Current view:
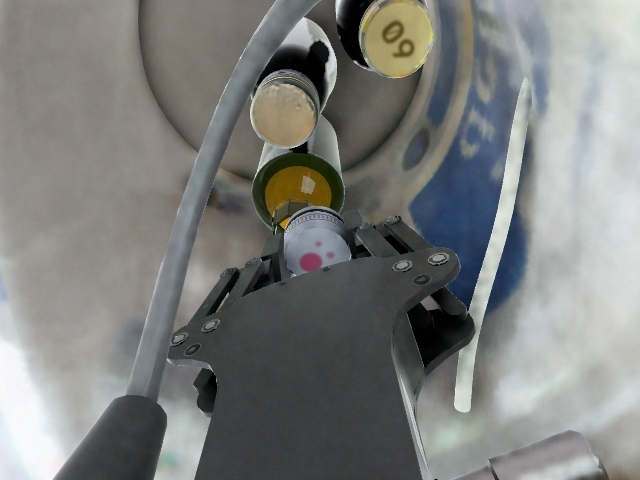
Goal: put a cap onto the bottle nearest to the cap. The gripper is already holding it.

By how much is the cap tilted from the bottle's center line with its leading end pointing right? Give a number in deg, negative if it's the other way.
-2

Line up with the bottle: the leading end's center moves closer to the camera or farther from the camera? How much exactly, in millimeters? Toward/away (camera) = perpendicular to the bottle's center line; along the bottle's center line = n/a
farther, 3.8 mm

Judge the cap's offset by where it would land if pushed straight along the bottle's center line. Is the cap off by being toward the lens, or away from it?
Toward the lens, 3.8 mm.

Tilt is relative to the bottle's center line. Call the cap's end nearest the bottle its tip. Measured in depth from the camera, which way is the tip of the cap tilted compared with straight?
Away from the camera
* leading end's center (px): [316, 234]
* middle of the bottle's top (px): [295, 235]
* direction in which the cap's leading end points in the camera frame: [-0.04, -0.49, 0.87]
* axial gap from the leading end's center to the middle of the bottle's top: 4.0 mm
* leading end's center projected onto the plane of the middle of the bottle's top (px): [316, 229]
